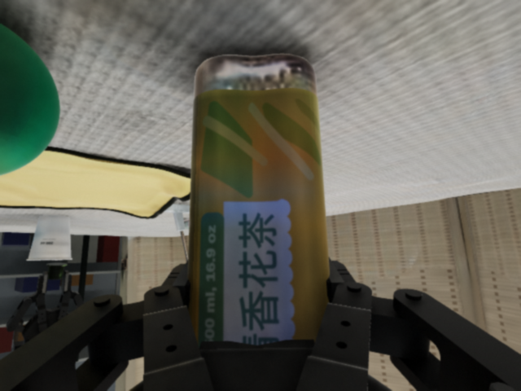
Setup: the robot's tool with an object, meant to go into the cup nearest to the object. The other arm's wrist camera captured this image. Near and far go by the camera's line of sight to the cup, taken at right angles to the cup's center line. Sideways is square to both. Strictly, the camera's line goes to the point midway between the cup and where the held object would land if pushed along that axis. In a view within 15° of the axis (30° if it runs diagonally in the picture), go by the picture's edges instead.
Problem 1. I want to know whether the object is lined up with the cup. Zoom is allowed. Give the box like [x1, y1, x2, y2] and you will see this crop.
[0, 210, 110, 320]
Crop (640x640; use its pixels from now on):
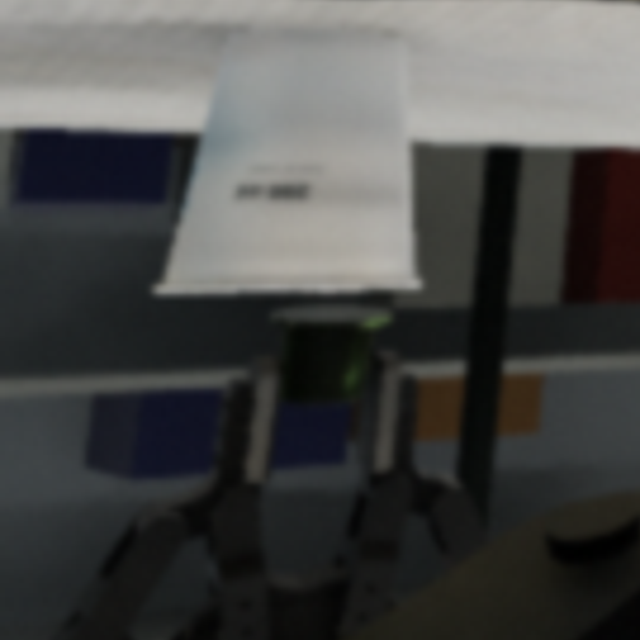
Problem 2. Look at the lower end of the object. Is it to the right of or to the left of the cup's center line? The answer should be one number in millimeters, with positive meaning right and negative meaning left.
11.7
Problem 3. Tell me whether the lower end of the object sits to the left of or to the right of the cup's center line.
Right
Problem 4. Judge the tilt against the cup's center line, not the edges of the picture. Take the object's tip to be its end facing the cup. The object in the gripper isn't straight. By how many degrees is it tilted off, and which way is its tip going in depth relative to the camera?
10°, tip toward the camera
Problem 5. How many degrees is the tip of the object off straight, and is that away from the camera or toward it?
10°, toward the camera
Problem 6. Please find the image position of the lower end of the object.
(331, 313)
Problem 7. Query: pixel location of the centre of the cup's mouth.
(292, 288)
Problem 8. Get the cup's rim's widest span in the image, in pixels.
247
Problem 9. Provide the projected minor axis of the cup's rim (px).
2
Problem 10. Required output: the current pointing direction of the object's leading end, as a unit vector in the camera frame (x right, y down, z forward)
[0.08, -0.99, 0.07]
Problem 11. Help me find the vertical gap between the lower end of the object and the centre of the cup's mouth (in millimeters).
8.4
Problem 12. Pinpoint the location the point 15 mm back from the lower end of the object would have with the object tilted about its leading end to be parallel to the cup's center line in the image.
(326, 359)
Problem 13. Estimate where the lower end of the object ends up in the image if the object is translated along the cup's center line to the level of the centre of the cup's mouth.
(334, 288)
